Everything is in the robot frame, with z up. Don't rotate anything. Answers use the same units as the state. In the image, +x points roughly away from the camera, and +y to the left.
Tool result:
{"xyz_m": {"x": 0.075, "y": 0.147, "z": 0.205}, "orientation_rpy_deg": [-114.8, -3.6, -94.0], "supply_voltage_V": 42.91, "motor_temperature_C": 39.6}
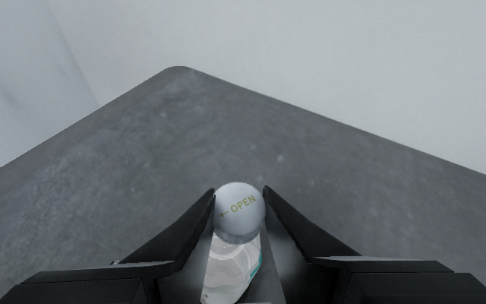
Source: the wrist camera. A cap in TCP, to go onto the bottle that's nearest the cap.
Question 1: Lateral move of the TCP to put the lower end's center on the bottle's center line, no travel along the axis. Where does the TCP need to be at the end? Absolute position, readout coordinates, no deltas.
{"x": 0.076, "y": 0.154, "z": 0.205}
